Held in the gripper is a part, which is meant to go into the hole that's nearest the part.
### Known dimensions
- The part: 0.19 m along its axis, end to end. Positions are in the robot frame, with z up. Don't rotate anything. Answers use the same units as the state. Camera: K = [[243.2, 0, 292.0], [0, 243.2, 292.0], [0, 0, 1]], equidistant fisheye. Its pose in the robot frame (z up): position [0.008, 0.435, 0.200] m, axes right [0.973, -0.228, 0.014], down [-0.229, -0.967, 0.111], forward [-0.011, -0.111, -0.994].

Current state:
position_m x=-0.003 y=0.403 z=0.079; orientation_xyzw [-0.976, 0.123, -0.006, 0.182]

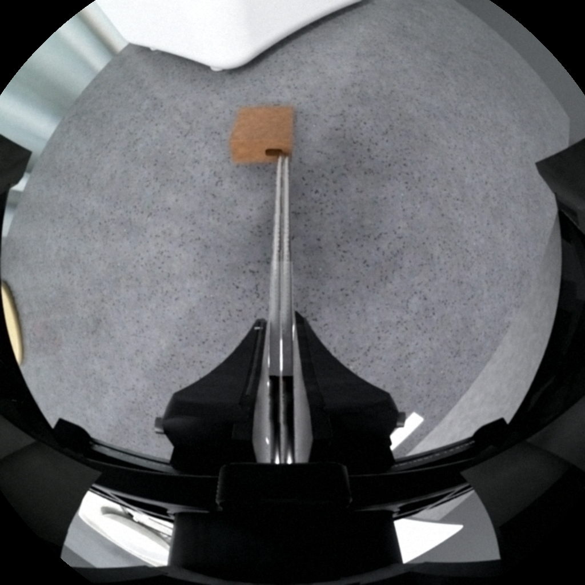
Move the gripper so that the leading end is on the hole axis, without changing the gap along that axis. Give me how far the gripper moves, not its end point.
x=-0.006 y=0.002 z=0.000
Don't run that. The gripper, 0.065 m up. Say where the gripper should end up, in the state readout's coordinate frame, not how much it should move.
x=-0.003 y=0.403 z=0.144
